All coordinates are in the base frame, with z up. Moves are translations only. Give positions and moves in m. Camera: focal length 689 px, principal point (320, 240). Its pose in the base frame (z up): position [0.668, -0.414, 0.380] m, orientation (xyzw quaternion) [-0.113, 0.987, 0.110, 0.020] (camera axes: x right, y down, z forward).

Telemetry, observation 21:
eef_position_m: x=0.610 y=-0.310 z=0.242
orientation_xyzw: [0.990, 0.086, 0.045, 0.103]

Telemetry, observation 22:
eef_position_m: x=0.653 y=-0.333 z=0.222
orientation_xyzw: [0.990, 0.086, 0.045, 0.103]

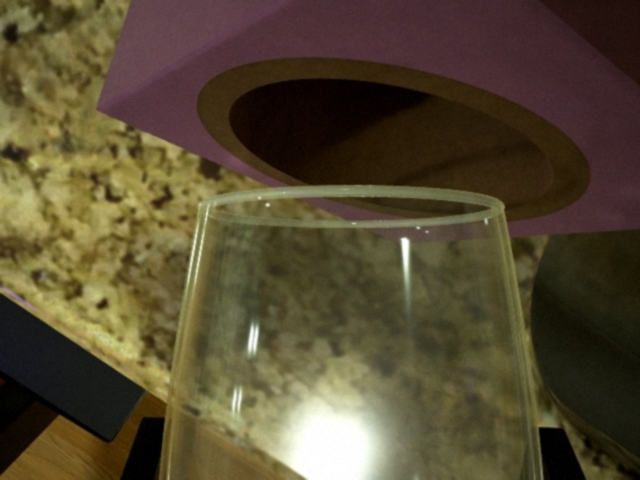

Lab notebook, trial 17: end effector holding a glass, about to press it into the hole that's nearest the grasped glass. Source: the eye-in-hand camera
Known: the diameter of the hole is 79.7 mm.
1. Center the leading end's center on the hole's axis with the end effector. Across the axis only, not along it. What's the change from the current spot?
x=-0.006 y=0.004 z=-0.009
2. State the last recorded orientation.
[0.990, 0.086, 0.045, 0.103]
